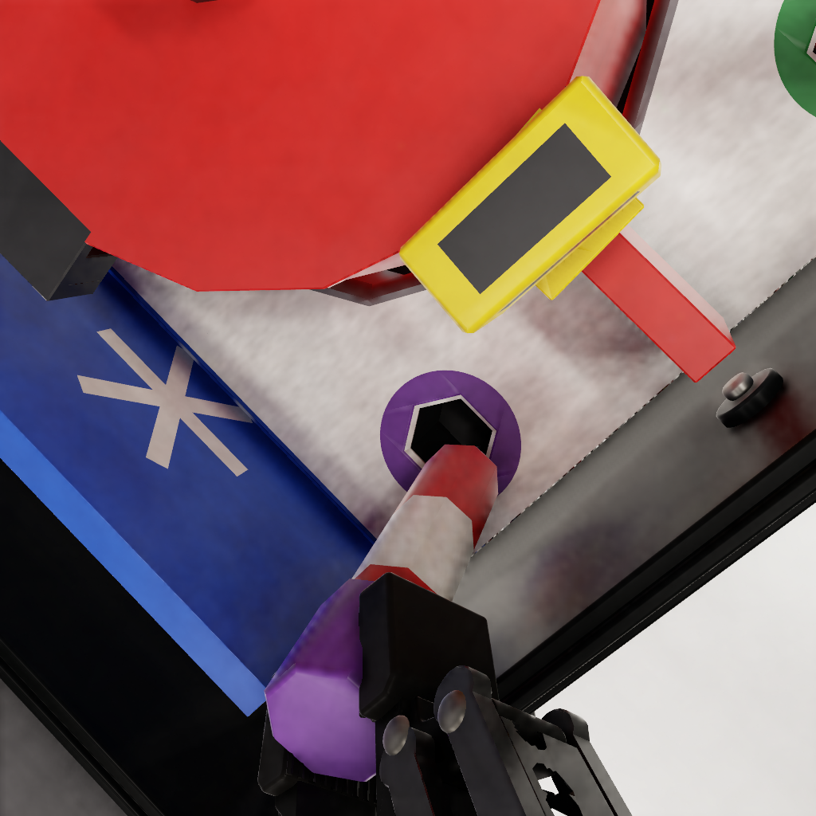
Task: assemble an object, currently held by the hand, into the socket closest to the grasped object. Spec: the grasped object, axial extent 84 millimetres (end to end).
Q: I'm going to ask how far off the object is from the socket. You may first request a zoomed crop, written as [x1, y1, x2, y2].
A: [320, 300, 560, 540]
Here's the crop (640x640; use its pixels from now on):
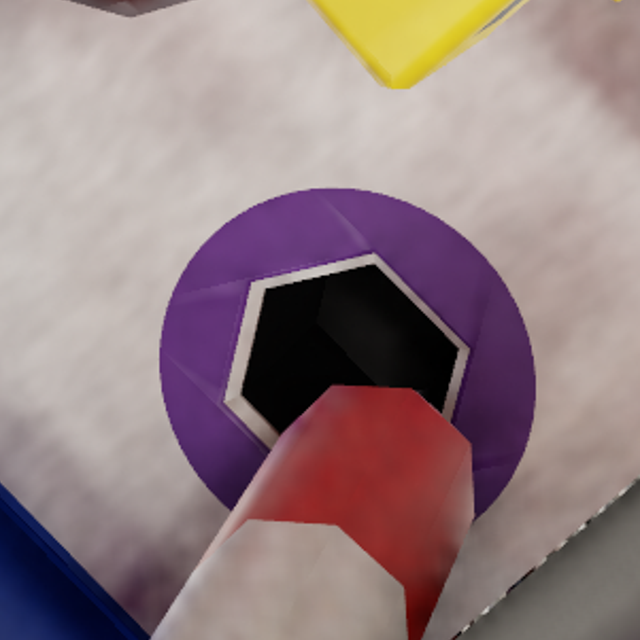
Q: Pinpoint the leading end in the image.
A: (403, 426)
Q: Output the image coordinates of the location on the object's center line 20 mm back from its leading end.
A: (343, 538)
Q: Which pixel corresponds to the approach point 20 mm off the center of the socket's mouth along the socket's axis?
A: (277, 450)
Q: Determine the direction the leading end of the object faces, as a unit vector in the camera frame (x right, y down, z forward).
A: [0.30, -0.37, 0.88]
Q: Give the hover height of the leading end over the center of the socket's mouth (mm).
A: 1.2
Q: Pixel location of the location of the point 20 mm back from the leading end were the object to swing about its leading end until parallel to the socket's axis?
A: (343, 504)
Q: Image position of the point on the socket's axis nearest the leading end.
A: (339, 382)
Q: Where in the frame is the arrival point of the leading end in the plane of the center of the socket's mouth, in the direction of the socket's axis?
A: (406, 422)
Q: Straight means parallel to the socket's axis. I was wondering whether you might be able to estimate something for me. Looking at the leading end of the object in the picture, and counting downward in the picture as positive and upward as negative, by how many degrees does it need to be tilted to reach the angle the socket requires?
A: +8°
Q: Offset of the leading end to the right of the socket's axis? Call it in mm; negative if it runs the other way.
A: 5.6
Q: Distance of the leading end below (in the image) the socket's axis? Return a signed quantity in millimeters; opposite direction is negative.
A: 3.4
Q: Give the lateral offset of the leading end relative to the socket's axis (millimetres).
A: 6.5
